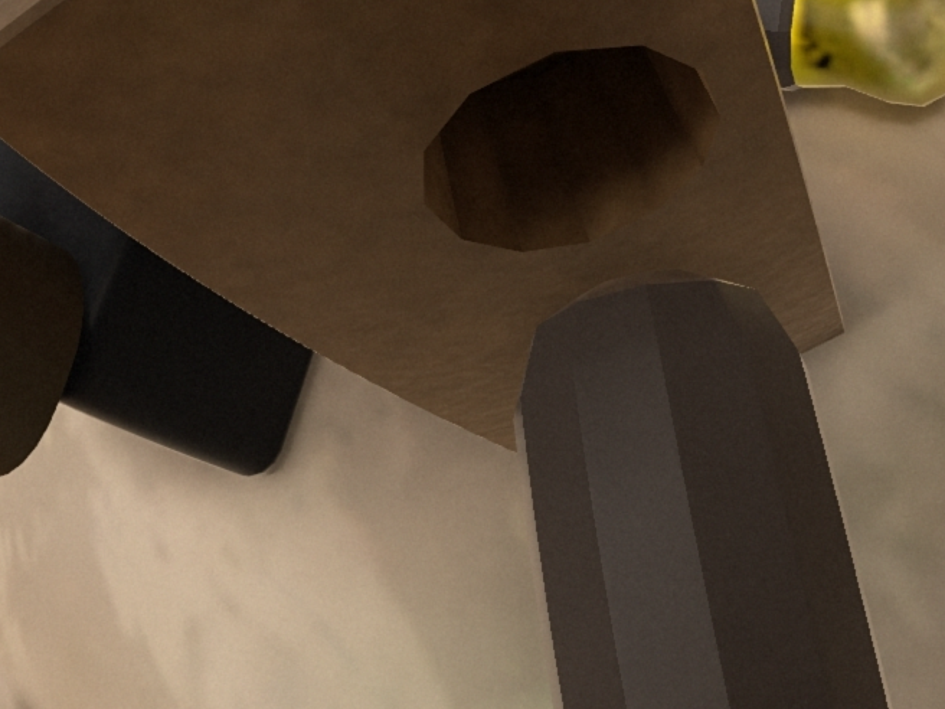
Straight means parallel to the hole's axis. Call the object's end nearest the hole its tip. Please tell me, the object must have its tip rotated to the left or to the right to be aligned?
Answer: To the left.
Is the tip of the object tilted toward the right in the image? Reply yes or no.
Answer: yes
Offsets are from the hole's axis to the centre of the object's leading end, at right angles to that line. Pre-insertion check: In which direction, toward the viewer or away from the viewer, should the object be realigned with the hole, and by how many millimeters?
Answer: Toward the viewer, 9.4 mm
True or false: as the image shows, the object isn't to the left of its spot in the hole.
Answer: True
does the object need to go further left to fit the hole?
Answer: yes
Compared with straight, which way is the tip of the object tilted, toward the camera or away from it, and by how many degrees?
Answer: Toward the camera, 4°
